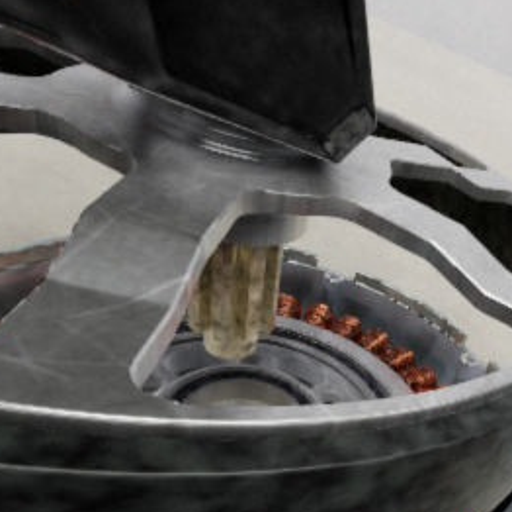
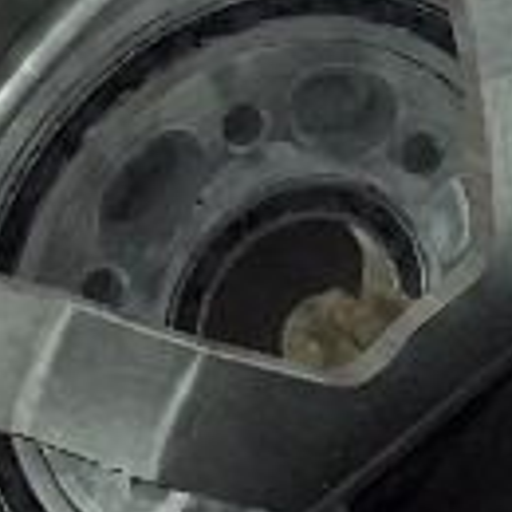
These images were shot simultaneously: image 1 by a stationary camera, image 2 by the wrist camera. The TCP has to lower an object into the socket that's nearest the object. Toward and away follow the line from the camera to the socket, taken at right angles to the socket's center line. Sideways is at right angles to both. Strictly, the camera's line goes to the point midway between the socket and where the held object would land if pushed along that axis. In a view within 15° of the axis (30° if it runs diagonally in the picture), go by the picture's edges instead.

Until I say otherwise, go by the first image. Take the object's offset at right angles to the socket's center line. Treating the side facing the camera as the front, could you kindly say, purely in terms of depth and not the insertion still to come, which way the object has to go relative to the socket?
Toward the front
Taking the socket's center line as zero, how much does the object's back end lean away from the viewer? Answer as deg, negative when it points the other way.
1
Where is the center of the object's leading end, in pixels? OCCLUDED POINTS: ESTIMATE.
(230, 345)
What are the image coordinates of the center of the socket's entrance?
(244, 416)
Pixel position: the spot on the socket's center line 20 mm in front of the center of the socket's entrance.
(256, 300)
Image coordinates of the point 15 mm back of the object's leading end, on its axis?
(235, 245)
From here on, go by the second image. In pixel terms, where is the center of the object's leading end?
(323, 335)
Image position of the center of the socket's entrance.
(302, 321)
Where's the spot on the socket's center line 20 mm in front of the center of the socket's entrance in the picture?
(451, 431)
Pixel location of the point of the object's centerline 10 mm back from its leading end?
(397, 390)
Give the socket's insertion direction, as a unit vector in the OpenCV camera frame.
[-0.48, -0.21, 0.85]
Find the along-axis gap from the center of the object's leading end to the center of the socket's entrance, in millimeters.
9.5
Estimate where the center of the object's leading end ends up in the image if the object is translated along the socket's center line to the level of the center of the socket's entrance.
(258, 287)
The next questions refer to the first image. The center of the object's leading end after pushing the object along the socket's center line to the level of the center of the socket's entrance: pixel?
(226, 396)
